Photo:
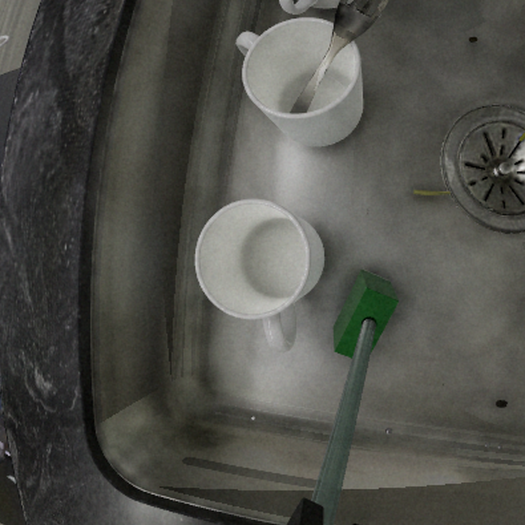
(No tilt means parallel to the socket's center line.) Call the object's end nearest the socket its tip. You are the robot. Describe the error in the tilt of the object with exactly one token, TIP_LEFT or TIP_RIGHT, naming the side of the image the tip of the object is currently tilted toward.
TIP_RIGHT
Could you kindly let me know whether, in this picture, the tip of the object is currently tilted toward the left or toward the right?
The tip is tilted toward the right.
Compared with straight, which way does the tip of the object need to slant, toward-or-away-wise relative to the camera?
Toward the camera
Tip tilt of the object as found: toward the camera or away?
As found, the tip is tilted 5° away from the camera.
